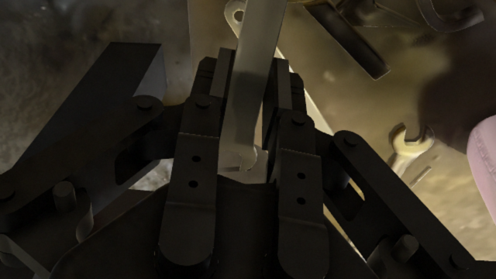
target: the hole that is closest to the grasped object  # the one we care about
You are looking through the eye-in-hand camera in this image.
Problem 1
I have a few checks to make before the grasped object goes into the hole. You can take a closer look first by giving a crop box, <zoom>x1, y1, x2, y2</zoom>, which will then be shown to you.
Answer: <zoom>100, 0, 310, 210</zoom>
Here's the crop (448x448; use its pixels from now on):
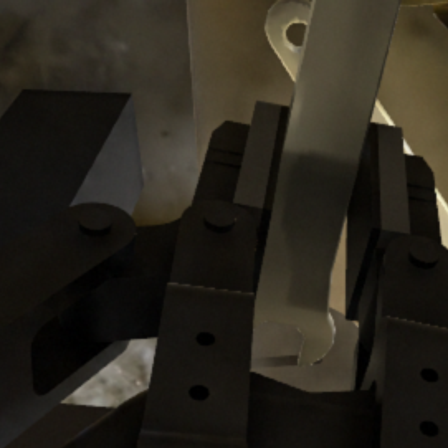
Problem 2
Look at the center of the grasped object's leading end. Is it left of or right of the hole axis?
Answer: right
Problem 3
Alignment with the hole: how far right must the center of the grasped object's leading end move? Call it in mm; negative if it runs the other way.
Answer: -1
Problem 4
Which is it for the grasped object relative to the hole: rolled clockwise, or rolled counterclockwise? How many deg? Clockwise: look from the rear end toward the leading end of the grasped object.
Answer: clockwise, 1°
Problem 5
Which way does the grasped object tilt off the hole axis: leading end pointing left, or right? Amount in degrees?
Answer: left, 16°
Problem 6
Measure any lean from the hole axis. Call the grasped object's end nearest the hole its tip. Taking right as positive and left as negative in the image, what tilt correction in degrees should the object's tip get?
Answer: 16°
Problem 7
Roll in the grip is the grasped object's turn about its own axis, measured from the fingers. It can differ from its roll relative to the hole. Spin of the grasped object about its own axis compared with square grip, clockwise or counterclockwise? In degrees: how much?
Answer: clockwise, 1°
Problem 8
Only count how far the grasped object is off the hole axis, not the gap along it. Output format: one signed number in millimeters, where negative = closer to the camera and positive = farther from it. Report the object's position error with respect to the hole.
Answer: -5
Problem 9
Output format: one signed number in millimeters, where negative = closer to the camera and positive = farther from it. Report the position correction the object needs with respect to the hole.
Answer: 5
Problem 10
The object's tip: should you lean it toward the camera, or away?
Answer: toward
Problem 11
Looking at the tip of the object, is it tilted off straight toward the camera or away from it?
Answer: Away
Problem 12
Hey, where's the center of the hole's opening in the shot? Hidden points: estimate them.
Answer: (269, 362)
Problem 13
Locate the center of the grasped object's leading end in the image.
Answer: (272, 358)
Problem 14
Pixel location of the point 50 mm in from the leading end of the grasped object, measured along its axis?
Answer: (306, 213)
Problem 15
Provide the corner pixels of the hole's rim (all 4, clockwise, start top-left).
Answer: (218, 360), (322, 353), (321, 363), (216, 370)
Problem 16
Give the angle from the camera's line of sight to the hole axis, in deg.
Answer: 48°
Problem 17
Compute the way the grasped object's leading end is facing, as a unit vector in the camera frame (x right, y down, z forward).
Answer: [-0.18, 0.68, 0.71]
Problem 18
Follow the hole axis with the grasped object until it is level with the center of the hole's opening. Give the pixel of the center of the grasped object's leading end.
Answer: (276, 374)
